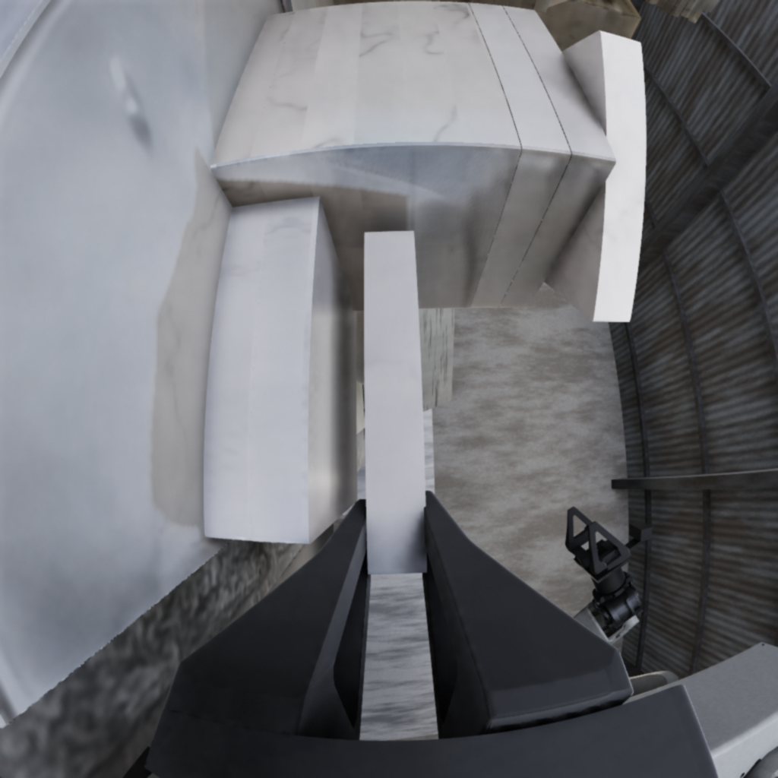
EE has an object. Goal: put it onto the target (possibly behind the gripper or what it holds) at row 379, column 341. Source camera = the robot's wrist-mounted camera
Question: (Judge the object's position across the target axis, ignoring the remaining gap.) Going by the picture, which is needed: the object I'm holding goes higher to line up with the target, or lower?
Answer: higher

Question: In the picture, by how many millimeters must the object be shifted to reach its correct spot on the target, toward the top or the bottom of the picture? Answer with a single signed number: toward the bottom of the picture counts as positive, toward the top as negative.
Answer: -11.2 mm

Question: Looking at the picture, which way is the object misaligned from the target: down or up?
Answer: Down
